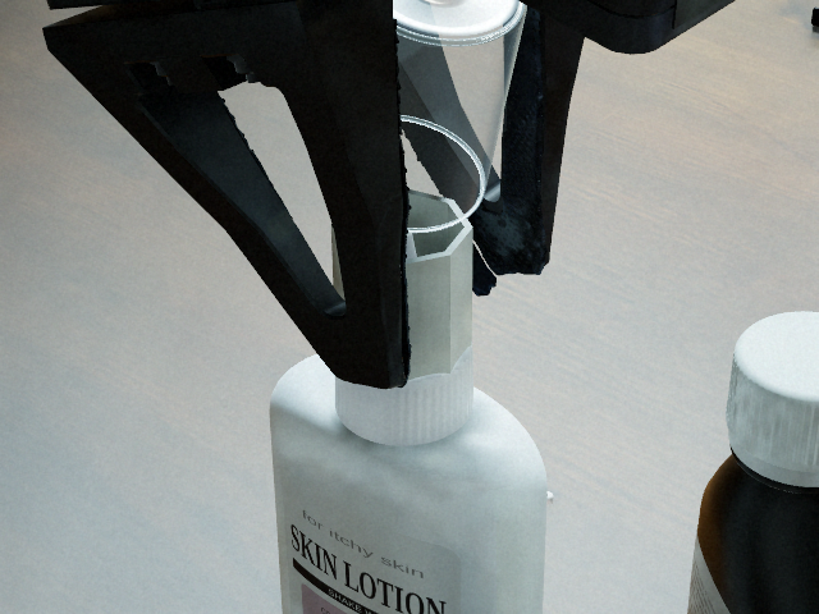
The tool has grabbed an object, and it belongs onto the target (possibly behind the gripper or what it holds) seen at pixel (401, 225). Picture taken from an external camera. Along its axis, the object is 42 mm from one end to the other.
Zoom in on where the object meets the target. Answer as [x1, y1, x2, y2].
[190, 0, 670, 480]
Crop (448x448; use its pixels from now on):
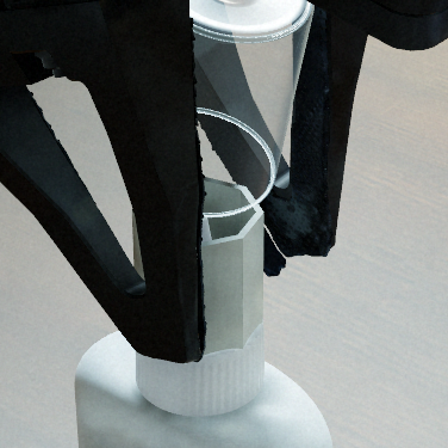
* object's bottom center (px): (196, 161)
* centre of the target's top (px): (197, 211)
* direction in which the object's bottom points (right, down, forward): [-0.16, 0.70, 0.70]
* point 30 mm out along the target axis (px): (196, 75)
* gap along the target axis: 11.6 mm
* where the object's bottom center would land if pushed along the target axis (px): (197, 212)
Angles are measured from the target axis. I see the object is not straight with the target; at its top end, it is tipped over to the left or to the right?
It is tipped to the right.
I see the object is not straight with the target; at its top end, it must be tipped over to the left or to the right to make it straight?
It must be tipped to the left.
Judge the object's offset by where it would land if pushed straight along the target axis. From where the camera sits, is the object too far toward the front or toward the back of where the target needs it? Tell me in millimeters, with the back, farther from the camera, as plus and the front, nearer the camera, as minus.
-0.7 mm
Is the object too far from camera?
No
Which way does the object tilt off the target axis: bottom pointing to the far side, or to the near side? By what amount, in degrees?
far side, 10 degrees
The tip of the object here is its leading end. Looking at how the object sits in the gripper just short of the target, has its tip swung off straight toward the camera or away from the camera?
Its tip has swung 10° away from the camera.
